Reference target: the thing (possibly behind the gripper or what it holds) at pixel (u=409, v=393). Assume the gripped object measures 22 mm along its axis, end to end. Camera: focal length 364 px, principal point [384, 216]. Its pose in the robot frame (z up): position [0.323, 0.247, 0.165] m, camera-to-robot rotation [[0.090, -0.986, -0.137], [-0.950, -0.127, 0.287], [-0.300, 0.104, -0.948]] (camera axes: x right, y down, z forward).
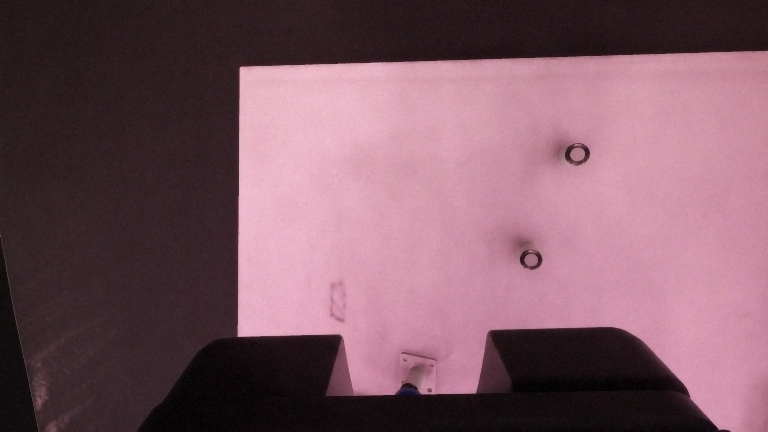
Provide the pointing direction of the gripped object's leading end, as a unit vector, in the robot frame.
[-0.21, 0.24, -0.95]
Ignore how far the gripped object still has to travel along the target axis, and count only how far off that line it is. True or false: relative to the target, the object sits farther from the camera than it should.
True
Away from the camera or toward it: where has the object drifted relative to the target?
Away from it
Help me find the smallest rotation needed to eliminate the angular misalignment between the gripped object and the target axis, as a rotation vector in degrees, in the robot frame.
[-14, -12, 0]
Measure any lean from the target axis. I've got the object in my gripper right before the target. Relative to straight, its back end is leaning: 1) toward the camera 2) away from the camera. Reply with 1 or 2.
1
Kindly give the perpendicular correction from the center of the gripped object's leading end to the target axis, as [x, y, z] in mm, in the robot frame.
[3.8, 0.4, 0.0]
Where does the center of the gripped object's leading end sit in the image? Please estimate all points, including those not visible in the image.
[408, 404]
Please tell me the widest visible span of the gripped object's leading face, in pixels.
35 px
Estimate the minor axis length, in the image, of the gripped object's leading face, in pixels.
34 px
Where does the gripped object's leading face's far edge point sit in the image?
[402, 421]
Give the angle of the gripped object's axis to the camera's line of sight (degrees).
23°
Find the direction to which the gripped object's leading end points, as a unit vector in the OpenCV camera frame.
[0.04, 0.07, 1.00]
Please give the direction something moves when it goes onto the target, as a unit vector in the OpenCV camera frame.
[0.30, -0.10, 0.95]
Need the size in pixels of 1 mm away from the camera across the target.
2.1
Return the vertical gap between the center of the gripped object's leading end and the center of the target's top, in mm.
2 mm
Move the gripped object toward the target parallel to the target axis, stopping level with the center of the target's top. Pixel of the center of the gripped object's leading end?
[409, 401]
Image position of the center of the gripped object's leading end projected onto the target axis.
[408, 396]
